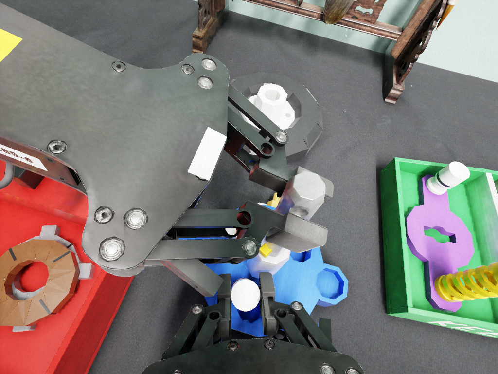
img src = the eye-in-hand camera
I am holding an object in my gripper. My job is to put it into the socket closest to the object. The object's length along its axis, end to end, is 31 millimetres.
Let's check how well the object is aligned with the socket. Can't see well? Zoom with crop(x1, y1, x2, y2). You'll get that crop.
crop(190, 250, 300, 360)
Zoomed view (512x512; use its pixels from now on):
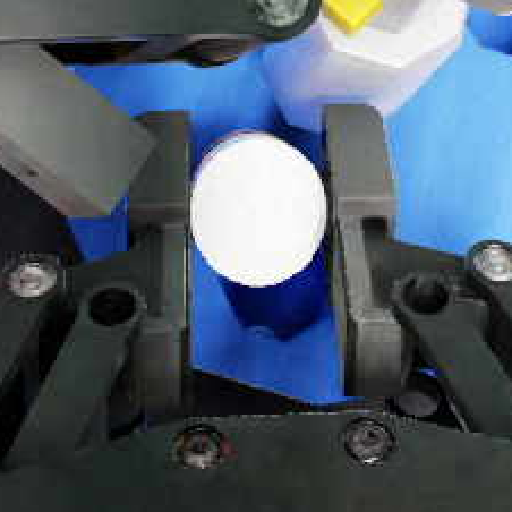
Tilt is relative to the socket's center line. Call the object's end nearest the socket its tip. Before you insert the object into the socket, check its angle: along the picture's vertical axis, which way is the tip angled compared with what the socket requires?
Up
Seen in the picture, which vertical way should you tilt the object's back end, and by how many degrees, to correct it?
Up, 11°
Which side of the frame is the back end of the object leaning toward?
Left
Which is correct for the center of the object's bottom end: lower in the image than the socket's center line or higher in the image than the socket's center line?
higher
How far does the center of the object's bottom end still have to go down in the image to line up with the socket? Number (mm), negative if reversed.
10.7
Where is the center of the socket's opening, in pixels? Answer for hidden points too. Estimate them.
(282, 270)
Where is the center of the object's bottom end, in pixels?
(248, 191)
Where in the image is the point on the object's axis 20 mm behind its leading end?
(254, 203)
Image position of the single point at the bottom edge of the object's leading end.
(247, 255)
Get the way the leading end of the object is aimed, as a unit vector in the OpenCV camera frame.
[-0.06, 0.29, 0.96]
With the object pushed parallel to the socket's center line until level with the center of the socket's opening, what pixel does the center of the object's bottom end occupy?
(246, 196)
